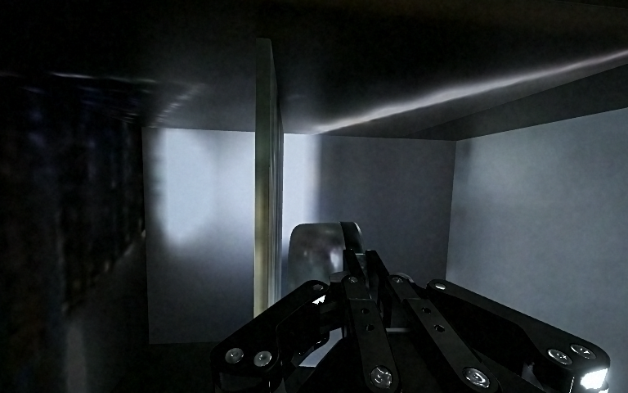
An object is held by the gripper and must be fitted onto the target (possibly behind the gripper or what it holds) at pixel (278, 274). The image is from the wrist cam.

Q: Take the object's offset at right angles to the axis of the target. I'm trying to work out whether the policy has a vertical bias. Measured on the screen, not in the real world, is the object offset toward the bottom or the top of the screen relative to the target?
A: Bottom
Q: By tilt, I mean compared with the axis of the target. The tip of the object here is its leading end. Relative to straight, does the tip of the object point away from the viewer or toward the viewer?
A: away
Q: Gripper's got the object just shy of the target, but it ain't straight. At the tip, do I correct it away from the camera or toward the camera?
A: Toward
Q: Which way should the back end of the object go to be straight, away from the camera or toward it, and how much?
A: Away from the camera, 4.9 degrees.
